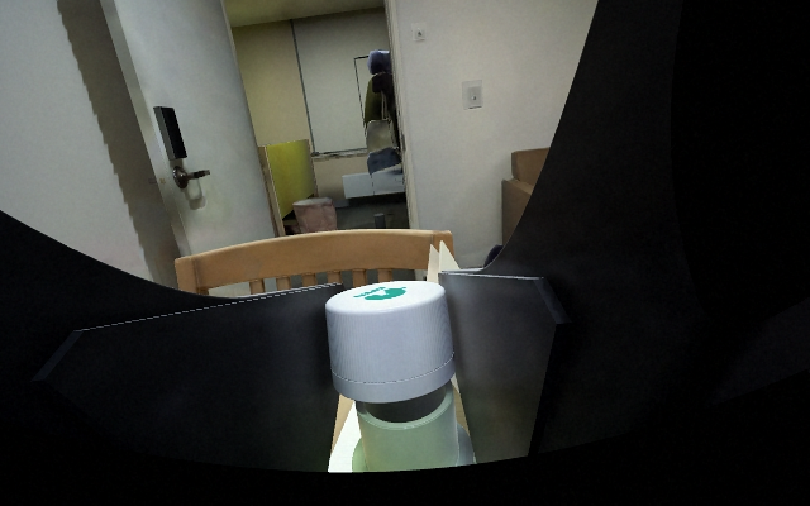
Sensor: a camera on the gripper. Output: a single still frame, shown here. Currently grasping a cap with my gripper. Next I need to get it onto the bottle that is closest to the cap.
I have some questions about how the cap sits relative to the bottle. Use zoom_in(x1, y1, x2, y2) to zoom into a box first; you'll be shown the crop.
zoom_in(300, 250, 530, 480)
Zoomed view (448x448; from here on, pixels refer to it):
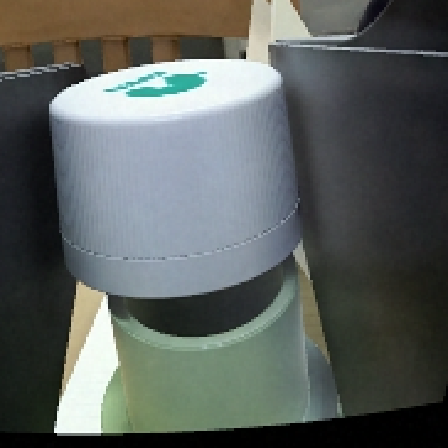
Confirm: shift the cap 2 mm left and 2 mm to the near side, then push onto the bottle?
No. That move goes the wrong way. Tilt the cap's tail end 11.2° to the near side, pivoting on its lower end. Shift the cap 2 mm right and 2 mm to the near side. Then push it straight on.
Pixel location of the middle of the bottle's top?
[202, 275]
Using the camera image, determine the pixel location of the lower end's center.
[184, 237]
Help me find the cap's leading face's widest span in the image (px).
240 px
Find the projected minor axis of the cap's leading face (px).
103 px
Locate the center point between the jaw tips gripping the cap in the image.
[173, 76]
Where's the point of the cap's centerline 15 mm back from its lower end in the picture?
[170, 125]
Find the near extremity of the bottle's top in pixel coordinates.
[213, 347]
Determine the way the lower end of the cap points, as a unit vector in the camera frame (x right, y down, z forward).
[0.12, 0.99, 0.12]
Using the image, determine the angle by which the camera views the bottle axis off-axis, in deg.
52.0°
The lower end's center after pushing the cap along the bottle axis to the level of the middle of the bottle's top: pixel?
[189, 270]
